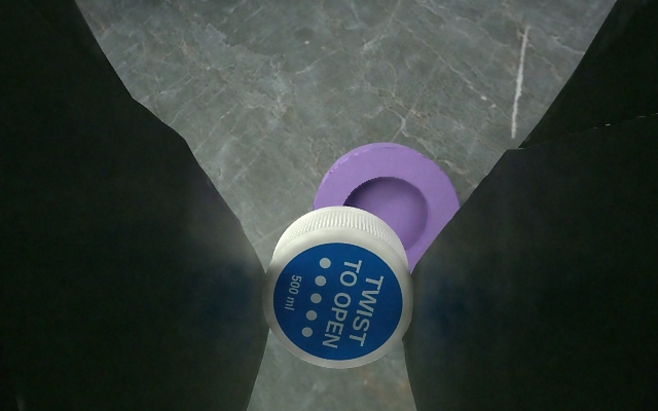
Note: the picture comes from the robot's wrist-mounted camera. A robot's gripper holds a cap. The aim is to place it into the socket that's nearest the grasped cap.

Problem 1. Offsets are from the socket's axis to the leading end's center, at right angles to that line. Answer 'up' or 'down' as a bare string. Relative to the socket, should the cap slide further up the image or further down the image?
down
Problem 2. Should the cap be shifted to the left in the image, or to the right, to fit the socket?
It should be shifted to the right.
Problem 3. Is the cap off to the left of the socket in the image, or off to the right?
It's off to the left.
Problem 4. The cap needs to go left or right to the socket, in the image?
Right
